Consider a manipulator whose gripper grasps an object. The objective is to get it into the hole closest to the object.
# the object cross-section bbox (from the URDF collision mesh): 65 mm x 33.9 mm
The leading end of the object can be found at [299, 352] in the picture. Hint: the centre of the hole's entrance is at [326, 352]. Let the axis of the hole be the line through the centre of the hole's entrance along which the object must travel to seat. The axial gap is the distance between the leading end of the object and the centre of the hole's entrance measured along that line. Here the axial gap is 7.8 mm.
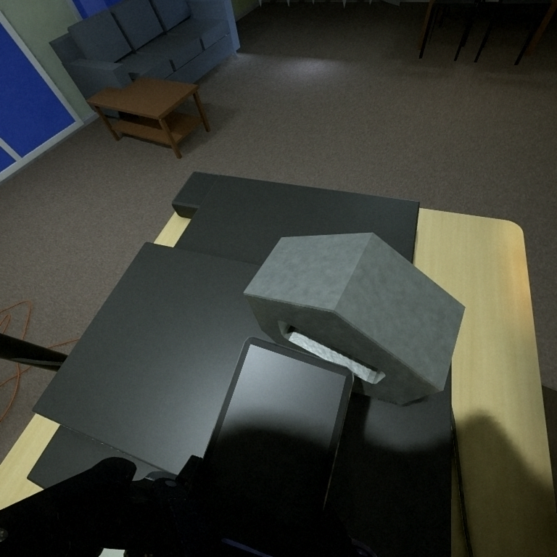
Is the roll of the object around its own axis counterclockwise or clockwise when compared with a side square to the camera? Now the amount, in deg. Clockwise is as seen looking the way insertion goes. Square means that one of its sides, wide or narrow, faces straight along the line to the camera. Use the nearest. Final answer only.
1° counterclockwise
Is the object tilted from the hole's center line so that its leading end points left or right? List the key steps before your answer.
Leading end at [299, 352]
50 mm back along its center line: [274, 439]
If it were straight, that would be at [256, 433]
The difference has a component of 17.9 px right
At about 1.87 px/mm, that's 17.9 / 1.87 = 9.6 mm
Its tail end leans asin(9.6 / 50) = 11° that way, so its leading end points left
Final answer: Left
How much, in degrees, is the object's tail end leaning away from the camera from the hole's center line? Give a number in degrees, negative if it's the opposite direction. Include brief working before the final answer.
If it were straight, the object would be seen about 78° from end-on
It's seen about 88° from end-on
Its tail end leans 88 - 78 = 10° farther from the camera, so its leading end points closer to the camera
Final answer: 10
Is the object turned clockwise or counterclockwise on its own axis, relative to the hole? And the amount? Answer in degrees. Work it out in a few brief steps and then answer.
Across its leading end, its midline runs from [252, 336] to [349, 368]
Matched to the hole, that would run from [254, 337] to [350, 368]
So it's rolled about 6° clockwise
Final answer: 6° clockwise
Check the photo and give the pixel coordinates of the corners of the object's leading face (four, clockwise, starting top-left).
[248, 333], [354, 369], [345, 368], [256, 338]
